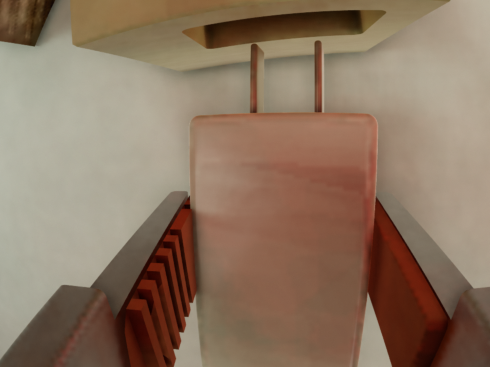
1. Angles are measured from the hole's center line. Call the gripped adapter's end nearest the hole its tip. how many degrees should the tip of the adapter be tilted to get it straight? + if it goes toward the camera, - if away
+8.0°
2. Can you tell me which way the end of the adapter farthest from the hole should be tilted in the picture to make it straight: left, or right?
Right
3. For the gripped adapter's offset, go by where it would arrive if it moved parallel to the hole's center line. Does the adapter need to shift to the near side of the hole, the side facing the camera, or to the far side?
near
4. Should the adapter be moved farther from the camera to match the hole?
No
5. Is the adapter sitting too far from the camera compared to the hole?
Yes
